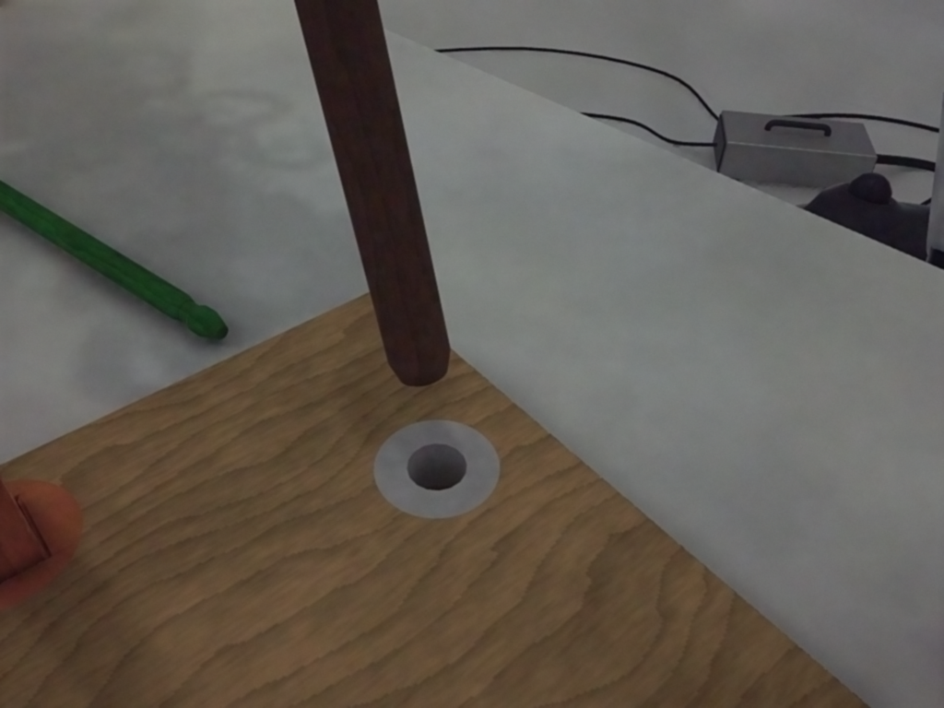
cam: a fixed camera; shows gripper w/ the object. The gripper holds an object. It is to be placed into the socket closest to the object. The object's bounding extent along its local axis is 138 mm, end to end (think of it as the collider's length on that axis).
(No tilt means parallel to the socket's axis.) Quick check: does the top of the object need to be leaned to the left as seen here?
No.
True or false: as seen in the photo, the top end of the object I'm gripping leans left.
True
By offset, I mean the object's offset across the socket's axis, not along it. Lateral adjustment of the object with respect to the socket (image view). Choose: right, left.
Right
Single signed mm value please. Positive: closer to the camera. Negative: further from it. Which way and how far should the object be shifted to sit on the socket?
2
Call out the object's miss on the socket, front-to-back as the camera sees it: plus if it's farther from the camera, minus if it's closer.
+2 mm
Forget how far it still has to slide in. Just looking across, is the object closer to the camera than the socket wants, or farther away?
farther away
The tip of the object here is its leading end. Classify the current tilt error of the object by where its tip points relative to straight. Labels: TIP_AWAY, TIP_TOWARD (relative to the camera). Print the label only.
TIP_TOWARD
